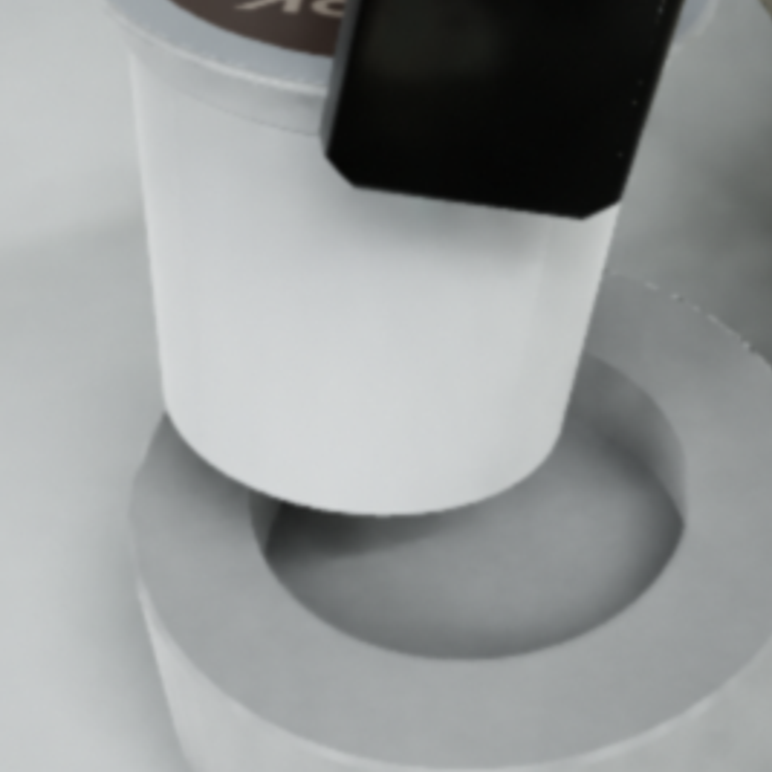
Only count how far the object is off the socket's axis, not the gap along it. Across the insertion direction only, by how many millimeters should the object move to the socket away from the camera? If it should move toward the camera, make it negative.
-7.3 mm
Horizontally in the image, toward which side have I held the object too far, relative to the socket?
The left.
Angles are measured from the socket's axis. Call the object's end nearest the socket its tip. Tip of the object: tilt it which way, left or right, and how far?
10° to the right
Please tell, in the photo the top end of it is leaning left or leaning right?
right
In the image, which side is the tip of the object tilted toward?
Left
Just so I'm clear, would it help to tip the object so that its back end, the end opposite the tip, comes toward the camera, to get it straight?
Yes
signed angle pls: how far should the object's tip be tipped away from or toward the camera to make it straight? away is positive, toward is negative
+11°
